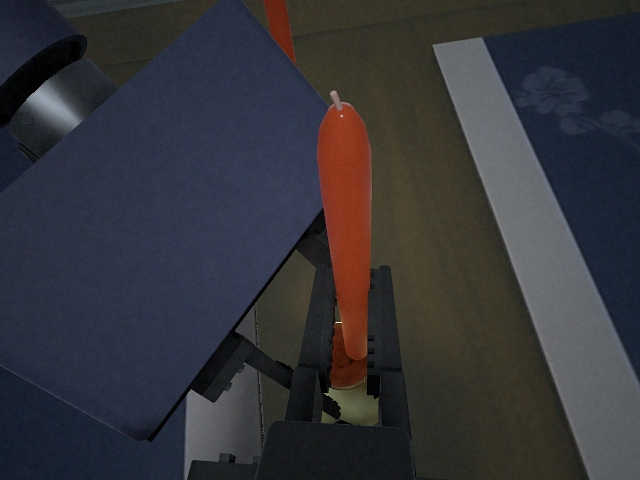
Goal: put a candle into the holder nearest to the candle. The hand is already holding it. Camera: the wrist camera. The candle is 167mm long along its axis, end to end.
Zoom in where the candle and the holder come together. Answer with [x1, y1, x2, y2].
[270, 260, 440, 430]
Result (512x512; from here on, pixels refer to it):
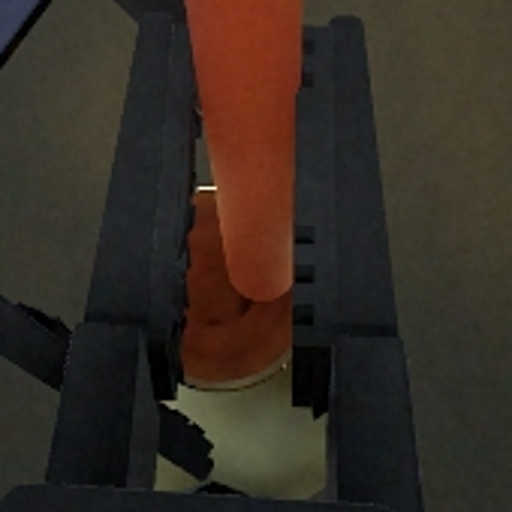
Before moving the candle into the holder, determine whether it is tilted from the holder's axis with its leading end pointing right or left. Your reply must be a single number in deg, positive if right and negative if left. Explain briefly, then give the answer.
Leading end at [261, 267]
50 mm back along its center line: [255, 179]
If it were straight, that would be at [257, 183]
The difference has a component of 1.7 px left
At about 7.5 px/mm, that's 1.7 / 7.5 = 0.2 mm
Its top leans asin(0.2 / 50) = 0° that way
So: 0
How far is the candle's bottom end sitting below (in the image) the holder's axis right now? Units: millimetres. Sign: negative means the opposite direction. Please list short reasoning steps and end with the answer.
Leading end at [261, 267], holder at [217, 283]
Gap along the axis ≈ 2.3 mm
Pushed straight in, it lands at [261, 270]
Its miss has a component of 11.4 px up in the image
Scale that way ≈ 5.93 px/mm
Offset = 11.4 / 5.93 = 1.9 mm
So: -1.9
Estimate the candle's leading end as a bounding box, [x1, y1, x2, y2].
[227, 233, 296, 302]
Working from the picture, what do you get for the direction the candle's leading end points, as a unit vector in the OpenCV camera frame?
[0.09, 0.47, 0.88]
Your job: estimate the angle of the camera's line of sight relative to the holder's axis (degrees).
12°
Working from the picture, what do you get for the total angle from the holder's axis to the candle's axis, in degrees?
1°
